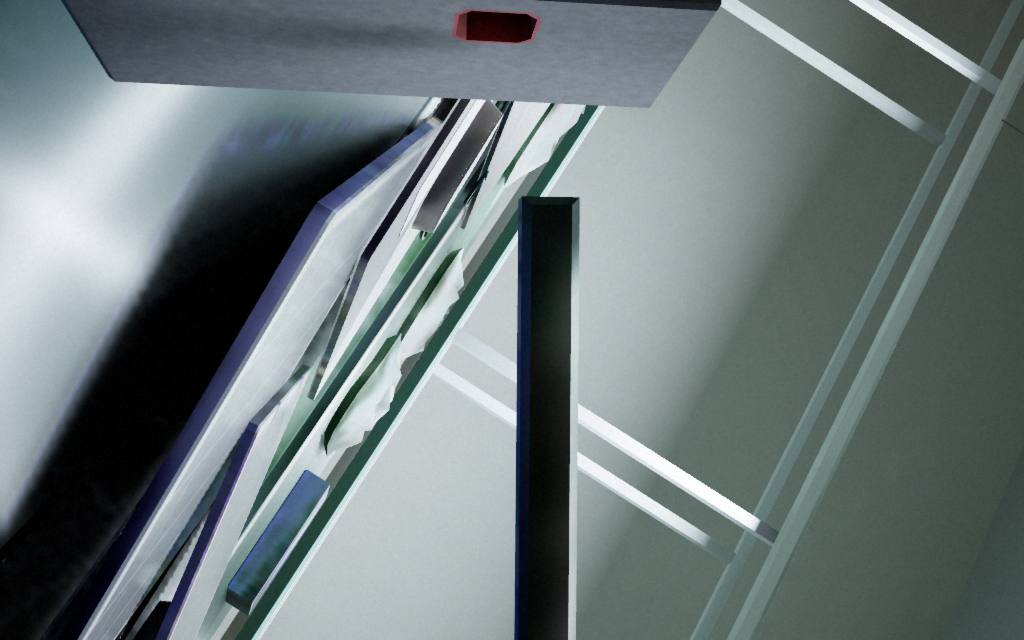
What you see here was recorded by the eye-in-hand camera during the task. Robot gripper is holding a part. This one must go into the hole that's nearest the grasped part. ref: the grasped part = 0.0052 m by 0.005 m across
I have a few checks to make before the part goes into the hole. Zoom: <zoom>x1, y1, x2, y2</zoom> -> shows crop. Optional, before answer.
<zoom>300, 0, 890, 590</zoom>
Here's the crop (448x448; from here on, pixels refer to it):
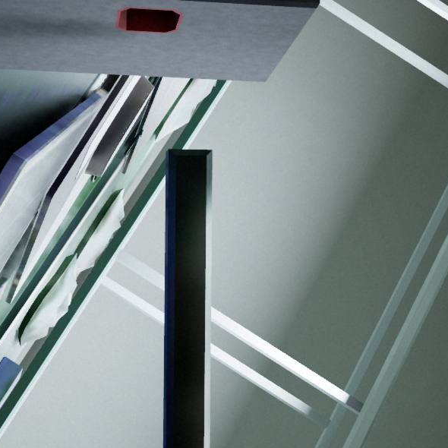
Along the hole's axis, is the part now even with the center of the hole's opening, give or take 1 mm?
no
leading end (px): (188, 150)
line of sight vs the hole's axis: 68 degrees
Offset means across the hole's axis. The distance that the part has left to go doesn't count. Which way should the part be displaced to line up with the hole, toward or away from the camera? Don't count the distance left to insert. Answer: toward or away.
toward
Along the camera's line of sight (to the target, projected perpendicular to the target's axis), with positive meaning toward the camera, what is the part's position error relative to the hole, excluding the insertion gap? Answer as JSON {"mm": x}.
{"mm": -4}
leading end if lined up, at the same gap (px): (146, 141)
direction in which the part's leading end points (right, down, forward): [0.01, -1.00, 0.00]
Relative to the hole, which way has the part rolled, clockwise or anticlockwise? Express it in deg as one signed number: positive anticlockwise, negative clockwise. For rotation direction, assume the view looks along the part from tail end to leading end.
1
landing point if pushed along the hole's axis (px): (189, 33)
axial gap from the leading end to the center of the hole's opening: 15 mm
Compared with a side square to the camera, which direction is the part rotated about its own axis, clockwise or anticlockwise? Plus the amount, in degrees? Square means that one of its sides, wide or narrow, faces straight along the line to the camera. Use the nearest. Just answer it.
clockwise, 7 degrees
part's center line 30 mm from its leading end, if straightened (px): (186, 404)
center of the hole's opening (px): (148, 20)
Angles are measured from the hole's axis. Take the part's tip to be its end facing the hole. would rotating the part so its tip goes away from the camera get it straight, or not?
yes
